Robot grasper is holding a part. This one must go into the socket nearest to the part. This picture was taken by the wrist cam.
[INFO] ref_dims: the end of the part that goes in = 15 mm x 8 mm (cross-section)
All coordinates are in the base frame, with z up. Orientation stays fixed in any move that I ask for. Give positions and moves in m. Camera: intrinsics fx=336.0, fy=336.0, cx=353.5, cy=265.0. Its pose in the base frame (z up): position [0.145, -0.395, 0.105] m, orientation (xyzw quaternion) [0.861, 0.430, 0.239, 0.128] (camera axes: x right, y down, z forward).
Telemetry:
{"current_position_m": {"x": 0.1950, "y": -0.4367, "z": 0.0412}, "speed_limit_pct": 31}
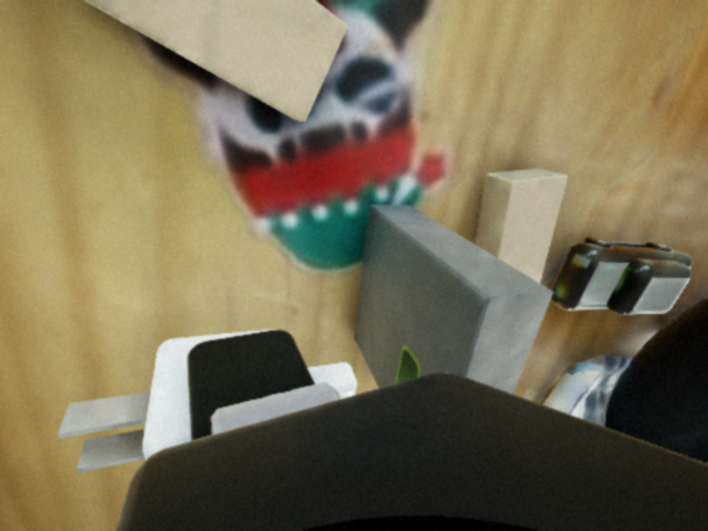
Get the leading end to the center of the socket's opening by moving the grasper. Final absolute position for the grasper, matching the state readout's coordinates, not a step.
{"x": 0.2069, "y": -0.4241, "z": 0.0394}
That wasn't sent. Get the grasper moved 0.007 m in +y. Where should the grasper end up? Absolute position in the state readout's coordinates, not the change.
{"x": 0.1950, "y": -0.4297, "z": 0.0412}
